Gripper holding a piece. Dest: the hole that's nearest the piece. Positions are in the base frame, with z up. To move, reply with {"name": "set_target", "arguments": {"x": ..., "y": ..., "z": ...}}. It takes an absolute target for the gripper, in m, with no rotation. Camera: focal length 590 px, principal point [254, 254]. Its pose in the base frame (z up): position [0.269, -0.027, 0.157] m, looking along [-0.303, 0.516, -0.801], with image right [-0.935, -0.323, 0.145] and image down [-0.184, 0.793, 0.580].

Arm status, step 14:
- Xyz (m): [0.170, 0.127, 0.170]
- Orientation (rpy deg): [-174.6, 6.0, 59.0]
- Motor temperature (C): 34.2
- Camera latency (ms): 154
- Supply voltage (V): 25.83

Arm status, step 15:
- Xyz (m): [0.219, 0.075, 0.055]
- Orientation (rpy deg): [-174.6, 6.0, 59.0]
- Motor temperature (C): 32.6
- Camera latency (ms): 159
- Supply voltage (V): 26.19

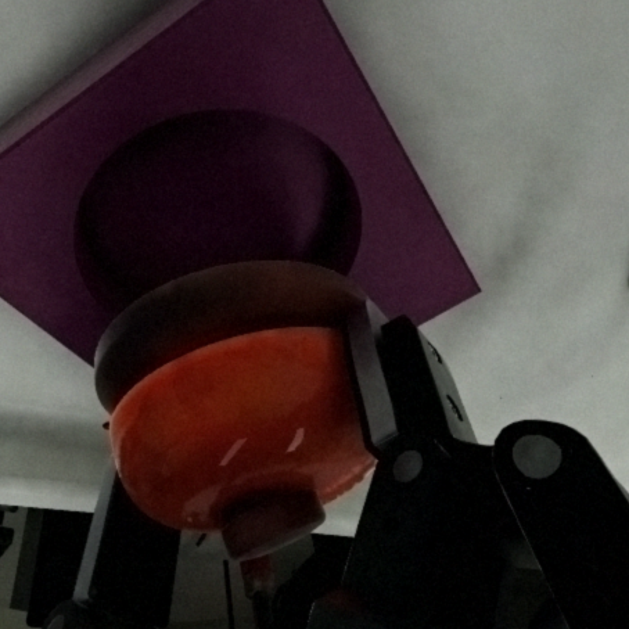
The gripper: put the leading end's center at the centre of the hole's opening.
{"name": "set_target", "arguments": {"x": 0.227, "y": 0.056, "z": 0.036}}

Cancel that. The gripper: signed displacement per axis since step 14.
[0.049, -0.052, -0.115]

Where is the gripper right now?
[0.219, 0.075, 0.055]
